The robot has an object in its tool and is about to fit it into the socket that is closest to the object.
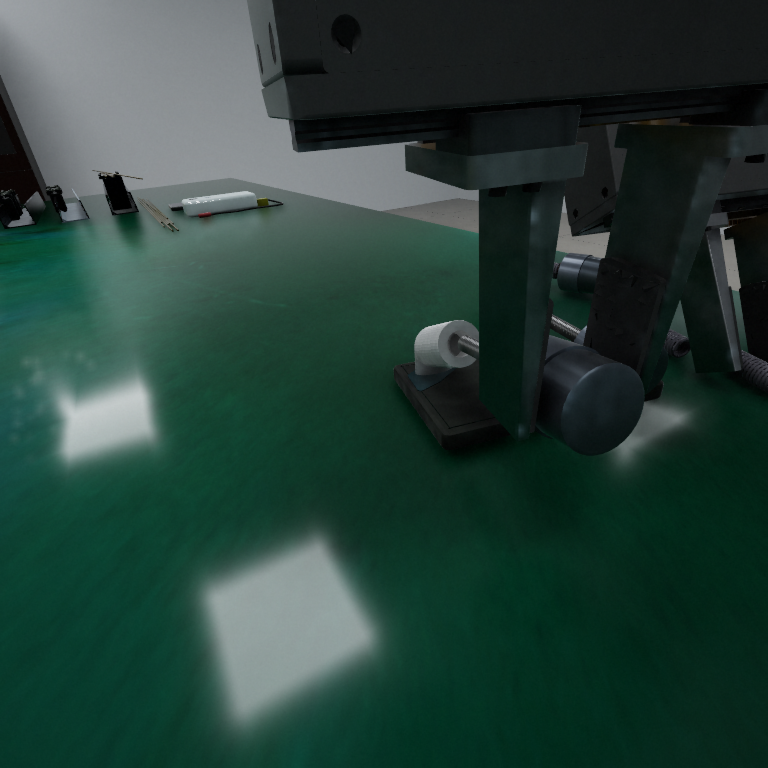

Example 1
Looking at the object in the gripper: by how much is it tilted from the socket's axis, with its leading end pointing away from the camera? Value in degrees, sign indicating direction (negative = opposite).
-1
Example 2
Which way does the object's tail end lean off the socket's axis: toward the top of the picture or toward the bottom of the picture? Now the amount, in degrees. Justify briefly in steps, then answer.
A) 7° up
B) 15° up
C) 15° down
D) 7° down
Leading end at [465, 343]
50 mm back along its center line: [523, 371]
If it were straight, that would be at [520, 338]
The difference has a component of 34.2 px toward the bottom of the picture
At about 2.67 px/mm, that's 34.2 / 2.67 = 12.8 mm
Its tail end leans asin(12.8 / 50) = 15° that way, so its leading end points toward the top of the picture
=> C
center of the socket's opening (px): [460, 344]
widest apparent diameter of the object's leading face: 17 px
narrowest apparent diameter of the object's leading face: 15 px
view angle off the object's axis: 29°
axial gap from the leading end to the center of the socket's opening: 6.1 mm
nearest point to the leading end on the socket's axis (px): [465, 343]
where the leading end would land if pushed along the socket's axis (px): [460, 344]
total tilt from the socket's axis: 15°
